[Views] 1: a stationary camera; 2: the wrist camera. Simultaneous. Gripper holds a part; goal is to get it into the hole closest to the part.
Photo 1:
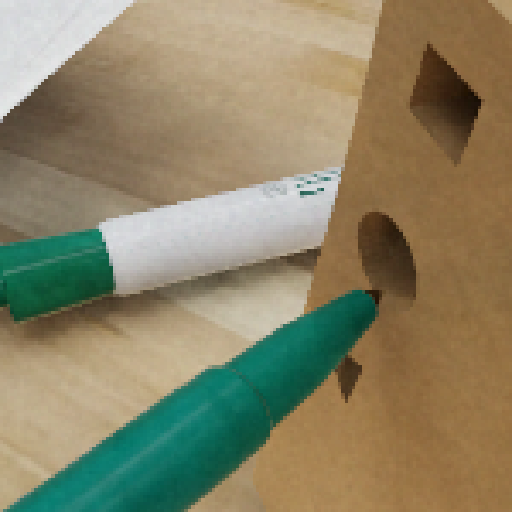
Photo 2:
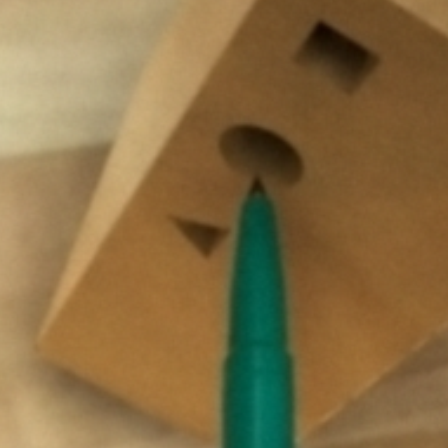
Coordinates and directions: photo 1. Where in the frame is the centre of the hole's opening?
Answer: (386, 262)

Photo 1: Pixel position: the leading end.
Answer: (382, 289)

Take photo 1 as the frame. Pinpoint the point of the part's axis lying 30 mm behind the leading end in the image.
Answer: (160, 464)

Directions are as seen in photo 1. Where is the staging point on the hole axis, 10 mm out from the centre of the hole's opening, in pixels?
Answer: (296, 294)

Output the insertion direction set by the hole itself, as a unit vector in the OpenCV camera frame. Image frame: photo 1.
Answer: [0.94, -0.32, 0.13]

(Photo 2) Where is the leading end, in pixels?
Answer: (257, 176)

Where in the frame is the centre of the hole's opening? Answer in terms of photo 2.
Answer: (261, 157)

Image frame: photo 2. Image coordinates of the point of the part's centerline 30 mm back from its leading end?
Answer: (258, 437)

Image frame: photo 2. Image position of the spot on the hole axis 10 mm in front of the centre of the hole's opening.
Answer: (227, 241)

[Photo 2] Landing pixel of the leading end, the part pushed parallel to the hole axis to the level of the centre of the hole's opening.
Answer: (257, 175)

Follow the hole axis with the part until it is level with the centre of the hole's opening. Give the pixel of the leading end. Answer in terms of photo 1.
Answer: (383, 289)

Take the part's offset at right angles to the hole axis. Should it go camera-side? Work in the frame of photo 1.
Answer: Yes.

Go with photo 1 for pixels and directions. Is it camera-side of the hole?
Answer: No.

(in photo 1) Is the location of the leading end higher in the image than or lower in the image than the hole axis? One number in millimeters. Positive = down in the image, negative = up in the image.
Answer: 2.3

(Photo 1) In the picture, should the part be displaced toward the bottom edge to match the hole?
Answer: No

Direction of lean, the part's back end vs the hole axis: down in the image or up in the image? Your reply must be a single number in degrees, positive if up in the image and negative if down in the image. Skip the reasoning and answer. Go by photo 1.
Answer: -13

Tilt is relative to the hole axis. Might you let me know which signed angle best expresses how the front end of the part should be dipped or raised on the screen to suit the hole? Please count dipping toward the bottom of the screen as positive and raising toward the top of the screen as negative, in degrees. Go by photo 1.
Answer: +13°

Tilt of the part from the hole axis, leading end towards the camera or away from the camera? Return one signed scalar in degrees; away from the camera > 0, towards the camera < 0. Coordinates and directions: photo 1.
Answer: 17

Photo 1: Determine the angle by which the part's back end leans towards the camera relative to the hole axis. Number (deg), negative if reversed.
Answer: 17

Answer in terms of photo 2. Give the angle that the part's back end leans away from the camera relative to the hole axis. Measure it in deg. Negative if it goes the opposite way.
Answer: -5

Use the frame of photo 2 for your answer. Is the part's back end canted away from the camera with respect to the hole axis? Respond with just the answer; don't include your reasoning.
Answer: No

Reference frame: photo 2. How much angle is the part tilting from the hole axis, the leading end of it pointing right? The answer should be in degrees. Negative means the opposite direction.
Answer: -21
